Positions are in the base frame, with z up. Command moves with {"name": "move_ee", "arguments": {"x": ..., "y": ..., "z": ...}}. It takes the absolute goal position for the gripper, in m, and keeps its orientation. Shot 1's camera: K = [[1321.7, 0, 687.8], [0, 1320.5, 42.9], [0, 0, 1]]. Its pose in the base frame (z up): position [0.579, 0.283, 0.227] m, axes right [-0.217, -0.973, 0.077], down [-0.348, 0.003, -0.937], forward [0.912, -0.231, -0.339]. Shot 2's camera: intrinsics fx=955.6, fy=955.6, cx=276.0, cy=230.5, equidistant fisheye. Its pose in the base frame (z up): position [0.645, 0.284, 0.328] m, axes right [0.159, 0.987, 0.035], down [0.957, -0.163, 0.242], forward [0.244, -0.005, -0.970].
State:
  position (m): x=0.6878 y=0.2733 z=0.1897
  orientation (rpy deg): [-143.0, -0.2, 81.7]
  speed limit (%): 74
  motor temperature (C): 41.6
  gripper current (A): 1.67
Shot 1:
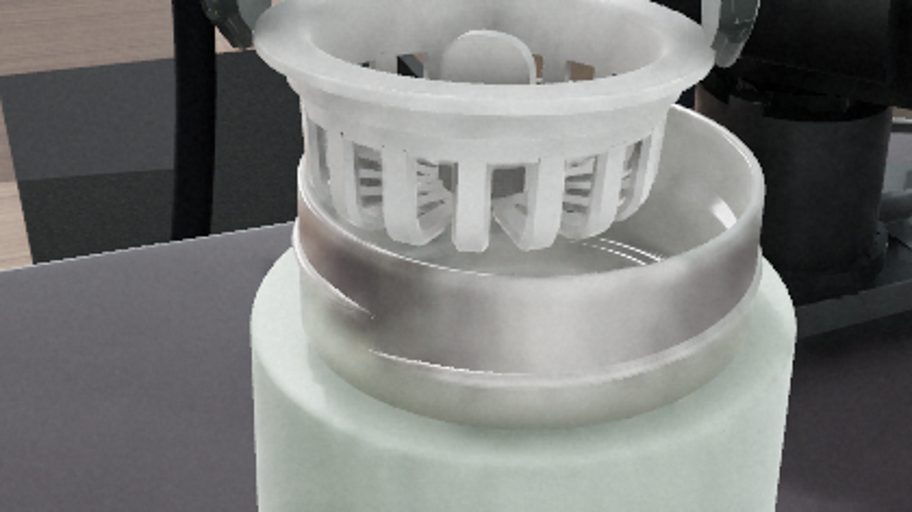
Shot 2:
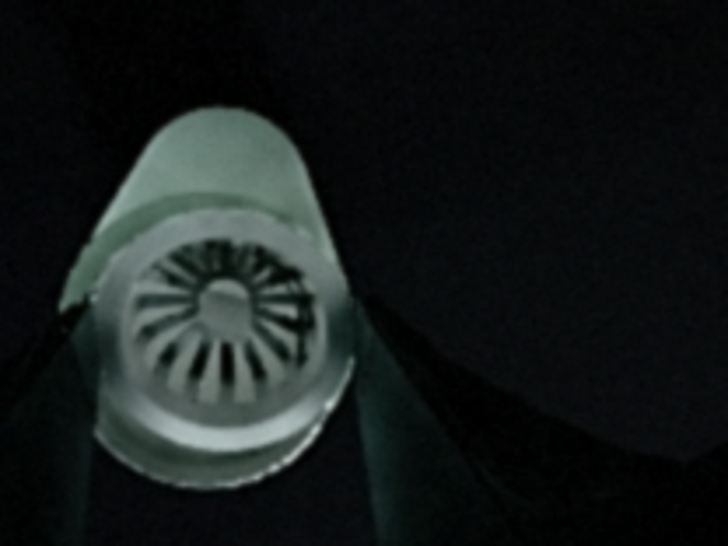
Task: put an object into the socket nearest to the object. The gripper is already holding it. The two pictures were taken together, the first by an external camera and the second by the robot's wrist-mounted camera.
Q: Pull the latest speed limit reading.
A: 74%
